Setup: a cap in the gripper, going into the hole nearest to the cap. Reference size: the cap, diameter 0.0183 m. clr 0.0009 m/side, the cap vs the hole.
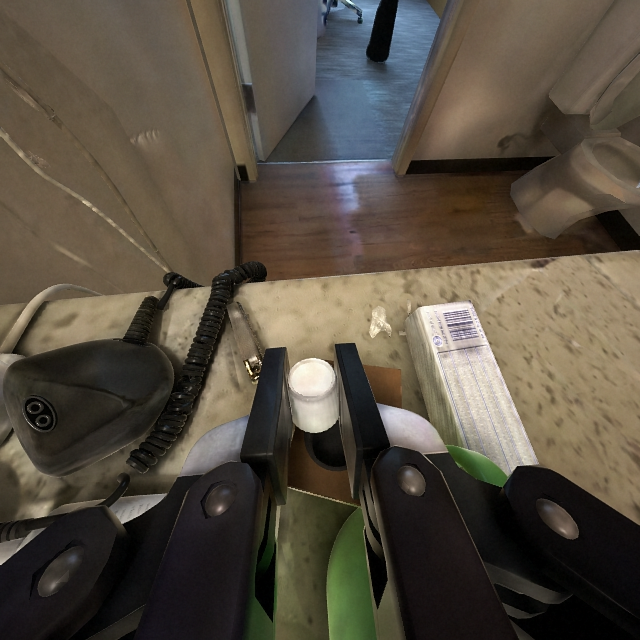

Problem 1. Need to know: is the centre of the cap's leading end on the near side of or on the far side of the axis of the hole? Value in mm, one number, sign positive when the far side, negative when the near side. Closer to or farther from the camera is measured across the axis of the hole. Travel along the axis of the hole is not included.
9

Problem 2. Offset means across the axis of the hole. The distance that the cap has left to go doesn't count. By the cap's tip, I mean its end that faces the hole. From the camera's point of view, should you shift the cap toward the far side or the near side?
The near side

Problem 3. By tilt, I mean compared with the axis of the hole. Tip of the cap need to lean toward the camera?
No

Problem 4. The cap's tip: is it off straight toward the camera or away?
Toward, by 4.9°.

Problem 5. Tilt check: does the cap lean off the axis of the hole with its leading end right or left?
Left

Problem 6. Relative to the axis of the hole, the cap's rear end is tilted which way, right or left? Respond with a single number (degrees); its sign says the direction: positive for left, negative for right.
-7.5

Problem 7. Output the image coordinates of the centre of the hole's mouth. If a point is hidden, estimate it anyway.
[335, 433]

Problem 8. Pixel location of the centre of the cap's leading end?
[314, 407]

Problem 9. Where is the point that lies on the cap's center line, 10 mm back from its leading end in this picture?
[313, 393]

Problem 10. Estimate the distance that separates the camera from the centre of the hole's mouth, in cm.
8.9 cm

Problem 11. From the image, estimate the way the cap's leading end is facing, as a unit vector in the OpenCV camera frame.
[0.03, 0.74, 0.67]

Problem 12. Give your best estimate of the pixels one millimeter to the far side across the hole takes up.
3.0

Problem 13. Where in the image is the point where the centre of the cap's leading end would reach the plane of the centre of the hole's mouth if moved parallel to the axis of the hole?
[317, 413]
